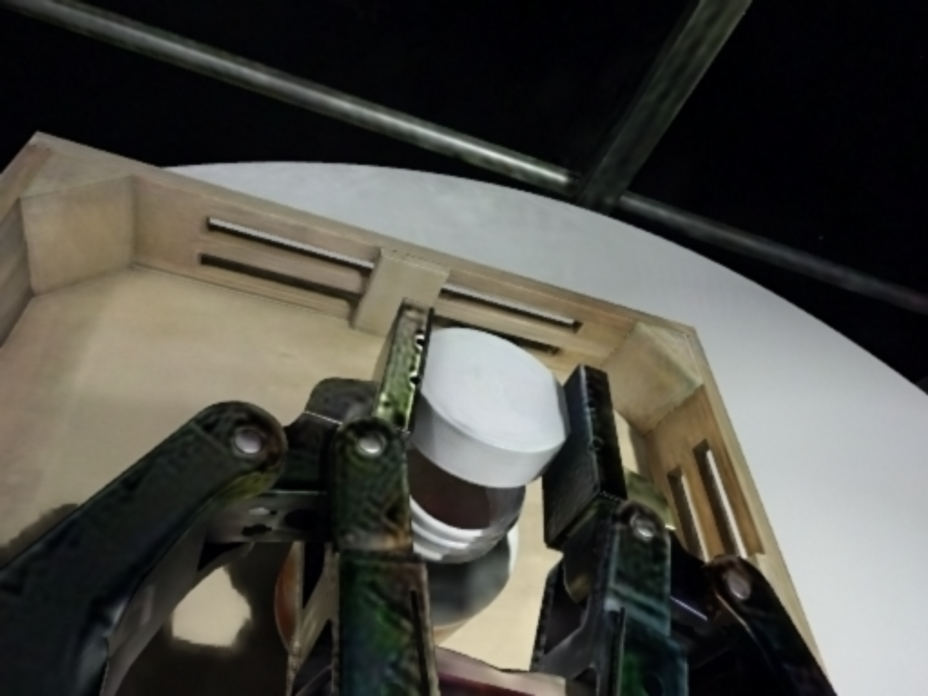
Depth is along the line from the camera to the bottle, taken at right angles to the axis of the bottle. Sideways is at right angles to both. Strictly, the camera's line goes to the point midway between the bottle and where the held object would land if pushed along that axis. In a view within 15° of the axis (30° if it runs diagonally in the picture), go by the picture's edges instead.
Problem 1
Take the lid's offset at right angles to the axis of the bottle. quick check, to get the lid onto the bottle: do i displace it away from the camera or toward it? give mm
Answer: toward the camera, 4.5 mm
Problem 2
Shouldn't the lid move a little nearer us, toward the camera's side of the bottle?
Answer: Yes
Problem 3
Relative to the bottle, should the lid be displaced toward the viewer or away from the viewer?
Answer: Toward the viewer
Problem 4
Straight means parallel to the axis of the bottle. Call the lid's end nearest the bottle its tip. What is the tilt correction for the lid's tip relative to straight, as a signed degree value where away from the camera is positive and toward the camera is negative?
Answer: +10°
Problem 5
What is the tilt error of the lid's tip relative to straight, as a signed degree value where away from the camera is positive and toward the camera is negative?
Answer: -10°
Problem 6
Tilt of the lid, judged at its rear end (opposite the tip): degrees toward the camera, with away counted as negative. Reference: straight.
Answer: -10°
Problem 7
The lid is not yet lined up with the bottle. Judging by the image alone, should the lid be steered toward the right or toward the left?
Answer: Toward the right
